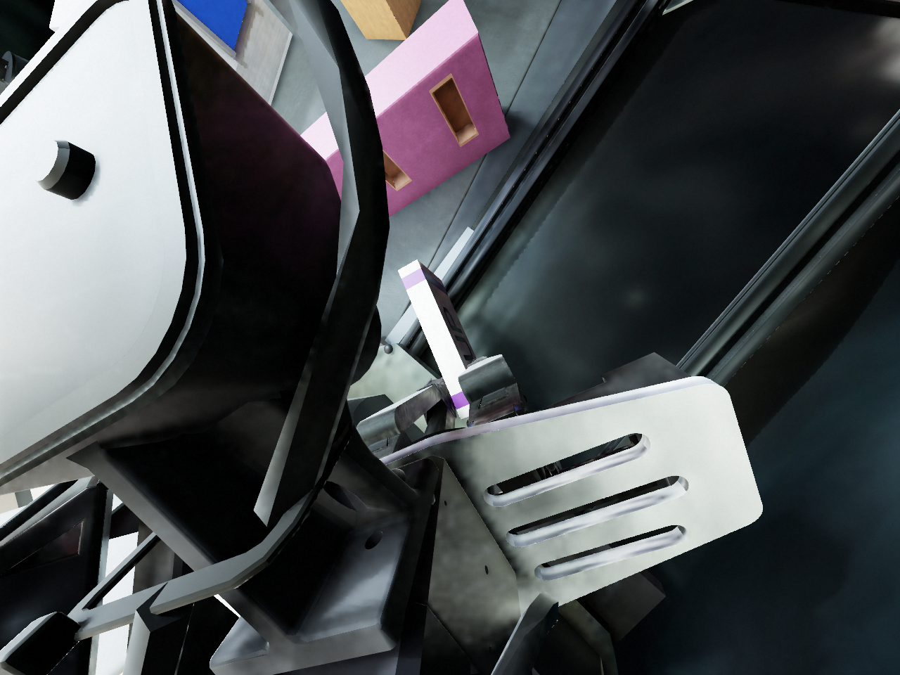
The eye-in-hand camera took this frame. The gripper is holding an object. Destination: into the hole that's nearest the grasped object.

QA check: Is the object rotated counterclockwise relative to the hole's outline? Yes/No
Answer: No

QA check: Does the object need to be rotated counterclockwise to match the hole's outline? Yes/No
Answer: Yes

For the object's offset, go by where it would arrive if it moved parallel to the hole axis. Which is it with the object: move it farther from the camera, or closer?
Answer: Move it farther from the camera, 7.5 mm.

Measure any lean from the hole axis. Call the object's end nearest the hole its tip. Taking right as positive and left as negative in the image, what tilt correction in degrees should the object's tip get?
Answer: 5°
